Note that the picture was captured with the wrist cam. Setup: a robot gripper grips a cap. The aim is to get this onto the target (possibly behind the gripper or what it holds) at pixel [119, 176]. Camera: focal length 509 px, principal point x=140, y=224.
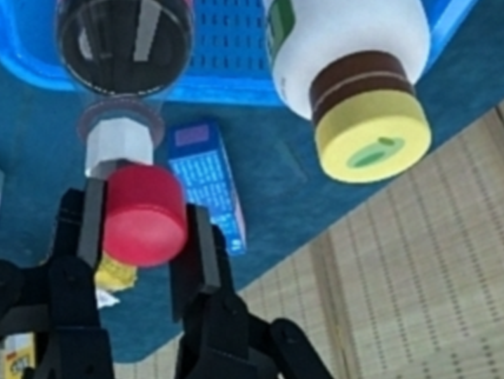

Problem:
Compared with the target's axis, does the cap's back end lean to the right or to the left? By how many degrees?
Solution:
0°

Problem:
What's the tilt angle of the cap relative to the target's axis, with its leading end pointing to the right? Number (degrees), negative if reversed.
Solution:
0

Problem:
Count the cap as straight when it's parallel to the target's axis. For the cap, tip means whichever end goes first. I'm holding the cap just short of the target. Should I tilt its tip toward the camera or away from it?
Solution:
Toward the camera.

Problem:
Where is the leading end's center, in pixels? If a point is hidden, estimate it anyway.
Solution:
x=141, y=197

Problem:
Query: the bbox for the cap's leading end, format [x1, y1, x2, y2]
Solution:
[99, 164, 184, 227]

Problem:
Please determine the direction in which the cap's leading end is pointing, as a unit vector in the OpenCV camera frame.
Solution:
[0.00, -0.70, 0.71]

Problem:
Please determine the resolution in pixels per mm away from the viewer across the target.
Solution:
1.6

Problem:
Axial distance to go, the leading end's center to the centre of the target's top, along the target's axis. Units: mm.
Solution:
9.8 mm

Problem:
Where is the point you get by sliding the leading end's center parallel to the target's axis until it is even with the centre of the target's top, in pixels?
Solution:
x=142, y=175

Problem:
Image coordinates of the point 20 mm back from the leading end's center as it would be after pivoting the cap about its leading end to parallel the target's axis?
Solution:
x=141, y=247
